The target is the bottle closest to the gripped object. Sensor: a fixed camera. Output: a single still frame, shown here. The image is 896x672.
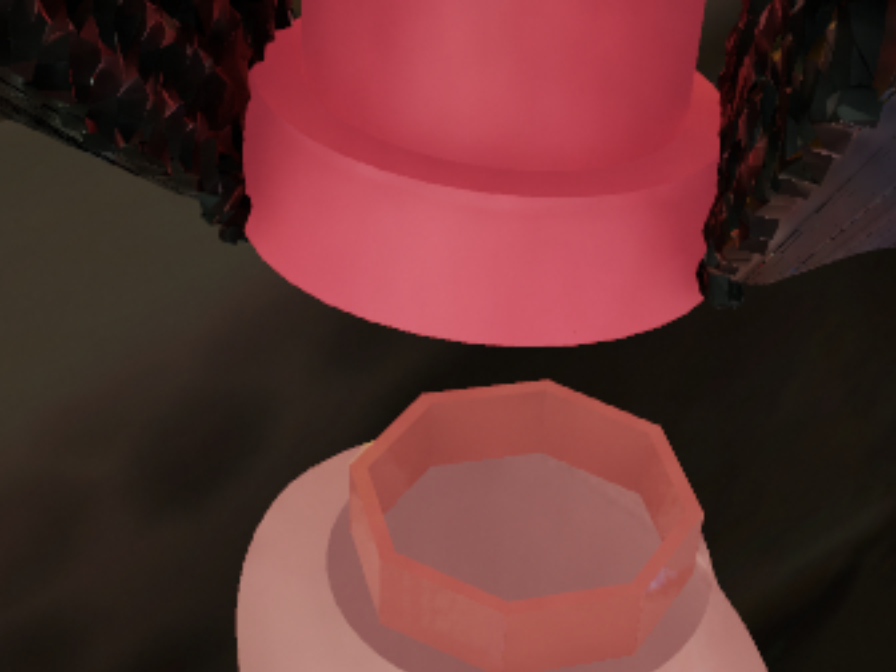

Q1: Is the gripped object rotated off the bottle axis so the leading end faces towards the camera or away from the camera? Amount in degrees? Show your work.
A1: If it were straight, the gripped object would be seen about 56° from end-on
It's seen about 63° from end-on
Its top leans 63 - 56 = 7° away from the camera, so its leading end points towards the camera
Final answer: Towards, 7°
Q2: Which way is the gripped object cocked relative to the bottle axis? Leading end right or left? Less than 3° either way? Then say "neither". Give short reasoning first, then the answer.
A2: Leading end at (488, 222)
10 mm back along its center line: (498, 97)
If it were straight, that would be at (494, 105)
The difference has a component of 3.0 px right
At about 14.0 px/mm, that's 3.0 / 14.0 = 0.2 mm
Its top leans asin(0.2 / 10) = 1° that way, so its leading end points left
Final answer: neither
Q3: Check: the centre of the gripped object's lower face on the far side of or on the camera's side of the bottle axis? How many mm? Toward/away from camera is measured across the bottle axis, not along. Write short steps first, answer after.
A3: Leading end at (488, 222), bottle at (527, 488)
Gap along the axis ≈ 26.5 mm
Pushed straight on, it lands at (475, 481)
Its miss has a component of 3.6 px away from the camera
Scale that way ≈ 7.7 px/mm
Offset = 3.6 / 7.7 = 0.5 mm
Final answer: Far side, 0.5 mm
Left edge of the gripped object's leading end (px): (242, 193)
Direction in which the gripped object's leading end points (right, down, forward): [-0.17, 0.77, 0.62]
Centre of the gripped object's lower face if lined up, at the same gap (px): (548, 232)
